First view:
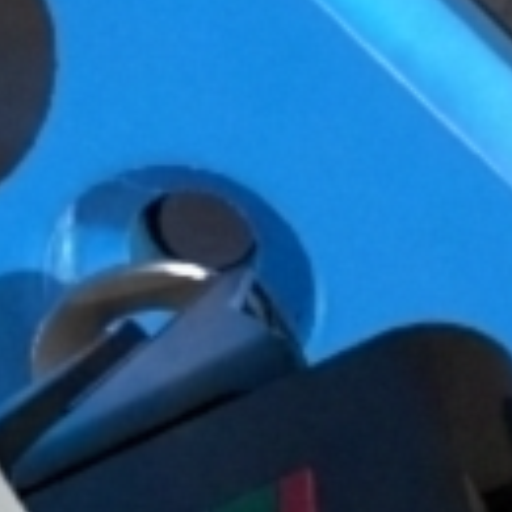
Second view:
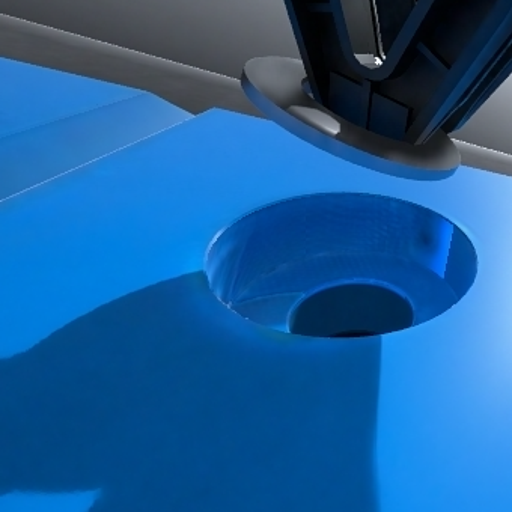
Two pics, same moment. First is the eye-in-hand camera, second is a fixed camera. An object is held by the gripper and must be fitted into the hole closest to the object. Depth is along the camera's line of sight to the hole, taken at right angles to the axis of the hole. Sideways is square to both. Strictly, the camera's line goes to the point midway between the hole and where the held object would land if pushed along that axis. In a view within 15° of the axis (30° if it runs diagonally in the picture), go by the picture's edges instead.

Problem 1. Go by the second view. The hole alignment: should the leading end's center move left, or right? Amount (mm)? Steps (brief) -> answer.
Leading end at (362, 126), hole at (360, 249)
Gap along the axis ≈ 21.8 mm
Pushed straight in, it lands at (354, 243)
Its miss has a component of 5.6 px left
Scale that way ≈ 6.47 px/mm
Offset = 5.6 / 6.47 = 0.9 mm
=> 0.9 mm right
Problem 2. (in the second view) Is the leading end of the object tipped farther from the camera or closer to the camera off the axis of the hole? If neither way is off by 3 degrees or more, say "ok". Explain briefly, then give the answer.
If it were straight, the object would be seen about 69° from end-on
It's seen about 71° from end-on
Its back end leans 71 - 69 = 2° farther from the camera, so its leading end points closer to the camera
=> ok
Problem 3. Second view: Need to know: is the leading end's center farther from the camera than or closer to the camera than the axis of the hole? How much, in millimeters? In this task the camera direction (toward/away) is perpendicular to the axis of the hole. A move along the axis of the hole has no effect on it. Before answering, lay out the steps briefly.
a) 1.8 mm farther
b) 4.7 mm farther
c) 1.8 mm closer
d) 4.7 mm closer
The second view: leading end at (362, 126), hole at (360, 249)
The first view: leading end at (150, 357), hole at (176, 296)
Let g be the gap along the axis, d the offset away from the second view's camera, and s the offset to the right in the second view
s ≈ -0.9 mm
In the second view it looks 18.7 mm out along the axis: 0.81 g + 0.59 d = 18.7
In the first view it looks 8.6 mm out along the axis: 0.47 g - 0.87 d + 0.12 s = 8.6
Solving: g = 21.8 mm, d = 1.8 mm
=> a
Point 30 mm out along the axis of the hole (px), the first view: (138, 404)
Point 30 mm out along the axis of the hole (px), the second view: (372, 77)
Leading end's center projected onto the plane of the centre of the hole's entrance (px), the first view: (176, 283)
